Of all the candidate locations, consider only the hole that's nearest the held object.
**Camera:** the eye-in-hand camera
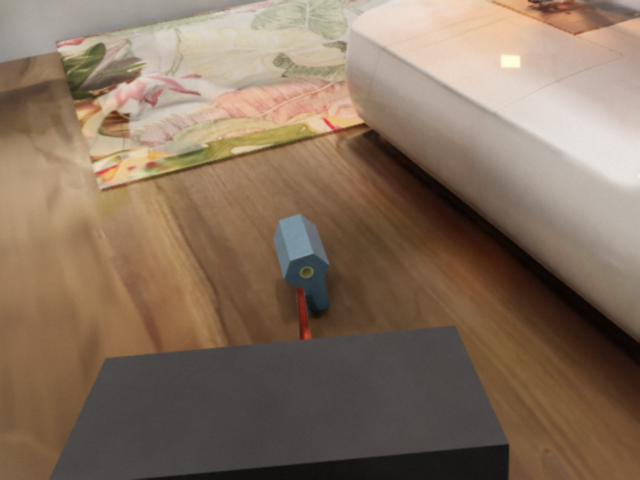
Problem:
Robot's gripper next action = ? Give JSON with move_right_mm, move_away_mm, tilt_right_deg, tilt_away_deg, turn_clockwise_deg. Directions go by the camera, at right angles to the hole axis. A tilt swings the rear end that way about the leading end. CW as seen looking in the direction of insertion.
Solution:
{"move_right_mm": 5.0, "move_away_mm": 0.4, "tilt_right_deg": 8, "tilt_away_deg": -1, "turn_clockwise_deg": 0}
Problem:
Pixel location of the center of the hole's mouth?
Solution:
[306, 272]
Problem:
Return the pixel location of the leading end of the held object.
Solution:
[300, 288]
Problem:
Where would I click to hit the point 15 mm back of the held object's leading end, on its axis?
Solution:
[301, 311]
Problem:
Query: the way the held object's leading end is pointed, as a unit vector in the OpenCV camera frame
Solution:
[-0.08, -0.61, 0.79]
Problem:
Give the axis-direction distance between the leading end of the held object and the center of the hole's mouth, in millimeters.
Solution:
9.9
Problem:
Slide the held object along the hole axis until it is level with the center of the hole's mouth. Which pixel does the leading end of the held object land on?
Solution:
[296, 274]
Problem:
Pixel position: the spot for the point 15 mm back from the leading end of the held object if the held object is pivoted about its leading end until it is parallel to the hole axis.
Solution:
[306, 310]
